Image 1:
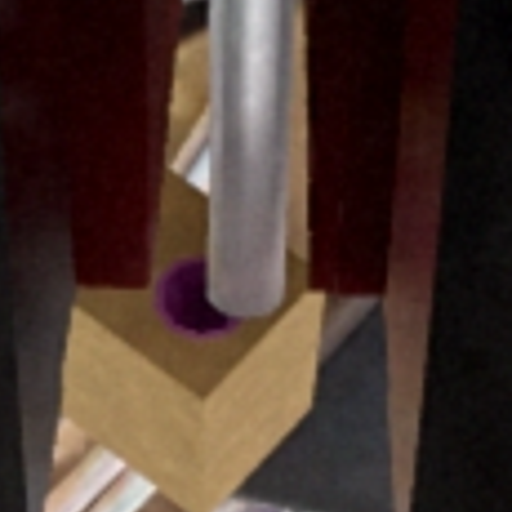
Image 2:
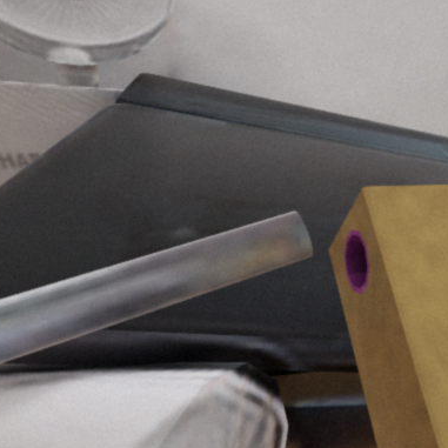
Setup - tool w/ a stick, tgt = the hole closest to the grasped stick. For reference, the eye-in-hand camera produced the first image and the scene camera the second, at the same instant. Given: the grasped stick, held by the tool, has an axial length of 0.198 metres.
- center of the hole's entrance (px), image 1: (202, 296)
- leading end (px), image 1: (245, 292)
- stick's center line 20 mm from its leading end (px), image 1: (250, 123)
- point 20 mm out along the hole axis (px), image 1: (203, 180)
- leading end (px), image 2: (304, 233)
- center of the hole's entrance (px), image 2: (356, 261)
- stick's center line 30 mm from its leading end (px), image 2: (59, 312)
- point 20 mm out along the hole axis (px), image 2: (208, 276)
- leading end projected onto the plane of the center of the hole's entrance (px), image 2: (348, 230)
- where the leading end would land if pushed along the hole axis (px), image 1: (244, 328)
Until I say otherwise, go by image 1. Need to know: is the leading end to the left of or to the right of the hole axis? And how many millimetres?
right, 4 mm
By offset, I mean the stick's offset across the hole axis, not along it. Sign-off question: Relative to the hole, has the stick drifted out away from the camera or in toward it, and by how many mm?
In toward the camera, 3 mm
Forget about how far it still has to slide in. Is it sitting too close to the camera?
Yes
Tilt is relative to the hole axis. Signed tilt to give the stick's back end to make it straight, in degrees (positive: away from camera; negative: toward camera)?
-15.4°
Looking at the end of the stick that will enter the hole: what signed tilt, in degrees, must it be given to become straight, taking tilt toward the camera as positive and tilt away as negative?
-15.4°
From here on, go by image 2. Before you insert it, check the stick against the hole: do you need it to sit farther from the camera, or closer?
Closer
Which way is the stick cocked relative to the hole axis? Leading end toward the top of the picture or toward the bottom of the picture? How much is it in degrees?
up, 14.1 deg
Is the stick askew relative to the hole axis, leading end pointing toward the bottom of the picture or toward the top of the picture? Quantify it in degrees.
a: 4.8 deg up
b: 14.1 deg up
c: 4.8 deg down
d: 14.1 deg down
b
